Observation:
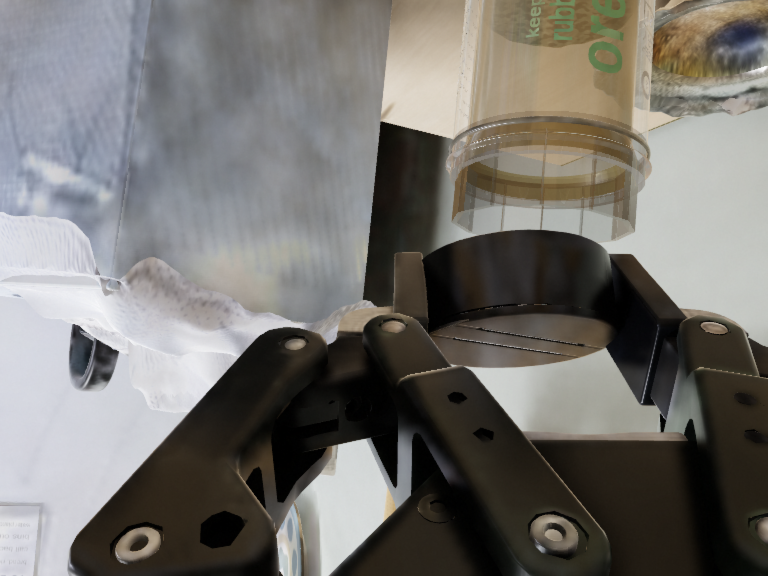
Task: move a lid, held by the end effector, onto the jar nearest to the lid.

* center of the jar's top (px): (540, 227)
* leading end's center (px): (509, 271)
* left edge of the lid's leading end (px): (413, 278)
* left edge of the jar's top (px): (451, 222)
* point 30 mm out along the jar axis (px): (530, 349)
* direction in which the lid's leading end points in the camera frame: [-0.01, -0.93, 0.36]
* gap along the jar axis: 10.1 mm
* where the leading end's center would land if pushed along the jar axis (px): (512, 233)
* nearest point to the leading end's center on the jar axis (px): (536, 267)
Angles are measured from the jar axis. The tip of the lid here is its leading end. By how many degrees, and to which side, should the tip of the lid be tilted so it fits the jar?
9.2° to the right
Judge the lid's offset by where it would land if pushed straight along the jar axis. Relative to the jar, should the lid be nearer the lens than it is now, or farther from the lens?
Nearer
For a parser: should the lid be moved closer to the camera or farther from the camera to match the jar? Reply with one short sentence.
It should be moved closer to the camera.
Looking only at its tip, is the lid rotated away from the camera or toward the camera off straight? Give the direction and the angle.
Away from the camera, 12.9°
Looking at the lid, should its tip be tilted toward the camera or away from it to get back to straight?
toward
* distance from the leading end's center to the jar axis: 11.3 mm
